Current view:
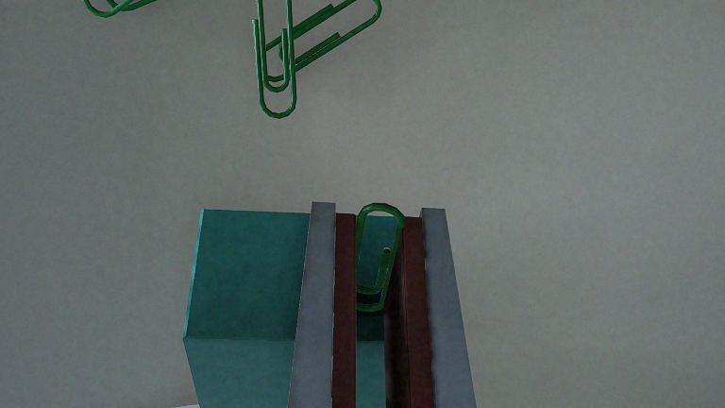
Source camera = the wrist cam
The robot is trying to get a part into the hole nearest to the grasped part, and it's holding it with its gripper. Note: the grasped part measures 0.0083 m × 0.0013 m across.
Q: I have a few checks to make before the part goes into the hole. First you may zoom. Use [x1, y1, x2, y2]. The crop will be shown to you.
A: [300, 170, 480, 350]
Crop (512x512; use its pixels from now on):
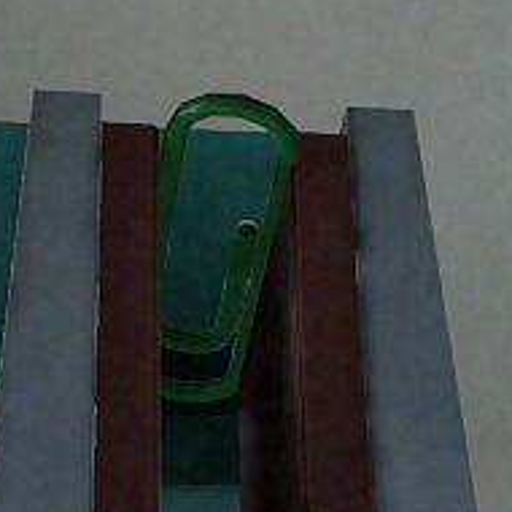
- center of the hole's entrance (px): (170, 378)
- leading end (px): (174, 395)
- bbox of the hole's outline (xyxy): [73, 340, 268, 417]
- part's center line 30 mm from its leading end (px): (230, 96)
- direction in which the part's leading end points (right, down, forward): [-0.10, 0.61, 0.79]
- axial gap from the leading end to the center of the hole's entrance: 1.1 mm
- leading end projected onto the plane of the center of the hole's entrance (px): (172, 404)
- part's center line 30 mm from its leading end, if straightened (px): (224, 107)
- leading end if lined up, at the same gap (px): (172, 369)

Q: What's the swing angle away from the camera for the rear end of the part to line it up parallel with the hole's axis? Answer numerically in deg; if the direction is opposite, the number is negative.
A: -1

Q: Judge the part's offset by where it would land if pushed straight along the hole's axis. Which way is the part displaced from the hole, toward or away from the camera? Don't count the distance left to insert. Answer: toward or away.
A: toward

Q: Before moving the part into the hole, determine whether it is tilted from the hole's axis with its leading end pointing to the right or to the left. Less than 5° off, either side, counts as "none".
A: none

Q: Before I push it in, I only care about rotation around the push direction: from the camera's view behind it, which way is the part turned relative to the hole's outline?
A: Clockwise

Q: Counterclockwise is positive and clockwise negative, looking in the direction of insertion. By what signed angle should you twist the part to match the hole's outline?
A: +12°

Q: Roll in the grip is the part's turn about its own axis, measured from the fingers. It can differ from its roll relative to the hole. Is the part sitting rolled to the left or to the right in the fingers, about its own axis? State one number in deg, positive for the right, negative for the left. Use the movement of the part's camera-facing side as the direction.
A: -11
